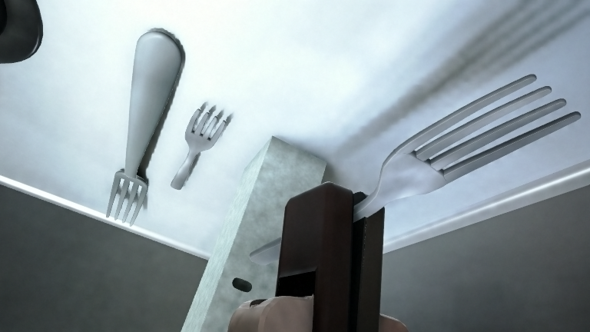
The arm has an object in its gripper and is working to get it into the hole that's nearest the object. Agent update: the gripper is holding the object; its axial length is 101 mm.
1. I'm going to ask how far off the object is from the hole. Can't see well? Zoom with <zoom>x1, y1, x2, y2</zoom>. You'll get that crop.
<zoom>190, 220, 290, 320</zoom>
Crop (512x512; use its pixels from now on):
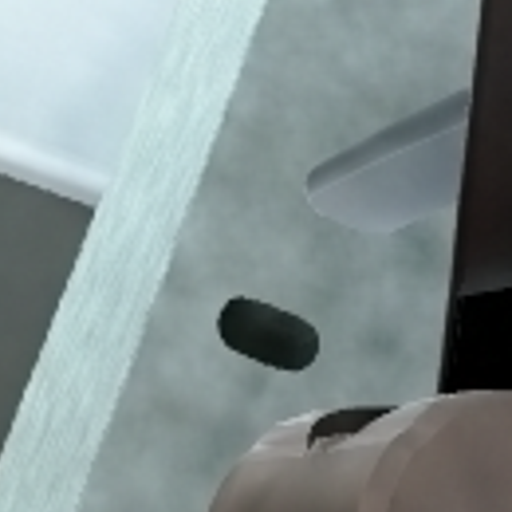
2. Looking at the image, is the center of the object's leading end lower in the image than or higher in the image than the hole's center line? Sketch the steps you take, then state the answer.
Leading end at (338, 206), hole at (268, 334)
Gap along the axis ≈ 22.4 mm
Pushed straight in, it lands at (237, 263)
Its miss has a component of 77.7 px toward the top of the picture
Scale that way ≈ 13.97 px/mm
Offset = 77.7 / 13.97 = 5.6 mm
Answer: higher
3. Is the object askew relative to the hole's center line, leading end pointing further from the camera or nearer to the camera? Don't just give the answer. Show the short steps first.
If it were straight, the object would be seen about 22° from end-on
It's seen about 31° from end-on
Its back end leans 31 - 22 = 9° further from the camera, so its leading end points nearer to the camera
Answer: nearer
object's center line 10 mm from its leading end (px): (415, 168)
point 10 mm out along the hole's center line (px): (312, 315)
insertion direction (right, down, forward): [-0.41, 0.37, 0.84]
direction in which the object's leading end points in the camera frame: [-0.53, 0.40, 0.74]
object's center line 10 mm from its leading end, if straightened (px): (393, 176)
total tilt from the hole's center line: 9°
